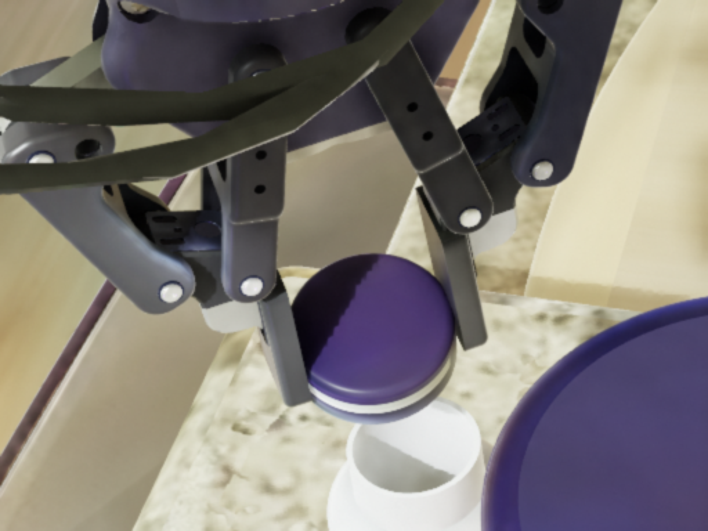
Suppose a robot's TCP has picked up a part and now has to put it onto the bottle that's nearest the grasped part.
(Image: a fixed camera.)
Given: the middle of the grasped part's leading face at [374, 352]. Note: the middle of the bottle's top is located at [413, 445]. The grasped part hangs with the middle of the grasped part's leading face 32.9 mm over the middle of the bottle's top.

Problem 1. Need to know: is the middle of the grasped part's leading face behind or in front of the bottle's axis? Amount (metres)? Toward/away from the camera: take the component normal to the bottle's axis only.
0.003 m behind

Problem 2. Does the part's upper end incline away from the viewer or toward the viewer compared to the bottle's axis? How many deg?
14° toward
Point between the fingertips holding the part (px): [376, 354]
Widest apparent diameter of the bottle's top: 136 px
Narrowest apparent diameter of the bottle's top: 102 px
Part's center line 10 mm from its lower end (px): [371, 331]
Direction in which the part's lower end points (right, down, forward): [0.08, 0.53, 0.84]
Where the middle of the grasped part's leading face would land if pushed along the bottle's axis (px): [390, 440]
